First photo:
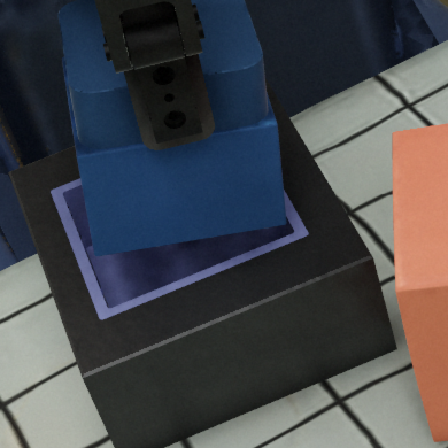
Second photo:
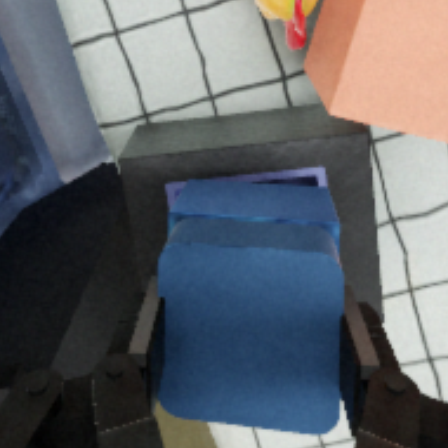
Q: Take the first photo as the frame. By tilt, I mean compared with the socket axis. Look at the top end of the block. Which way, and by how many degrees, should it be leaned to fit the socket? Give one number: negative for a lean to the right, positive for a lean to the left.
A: +9.8°

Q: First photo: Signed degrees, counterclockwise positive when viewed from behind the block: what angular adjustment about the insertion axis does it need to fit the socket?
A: +8.0

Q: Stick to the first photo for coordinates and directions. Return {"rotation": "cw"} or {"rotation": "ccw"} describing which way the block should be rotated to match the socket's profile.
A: {"rotation": "ccw"}

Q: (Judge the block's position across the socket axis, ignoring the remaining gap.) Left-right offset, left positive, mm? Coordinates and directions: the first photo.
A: -4.1 mm

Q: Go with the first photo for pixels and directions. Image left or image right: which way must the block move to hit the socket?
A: Image left

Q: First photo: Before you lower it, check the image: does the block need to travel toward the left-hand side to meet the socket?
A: Yes

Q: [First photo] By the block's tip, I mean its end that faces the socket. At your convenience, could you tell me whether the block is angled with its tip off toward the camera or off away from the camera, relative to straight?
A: Toward
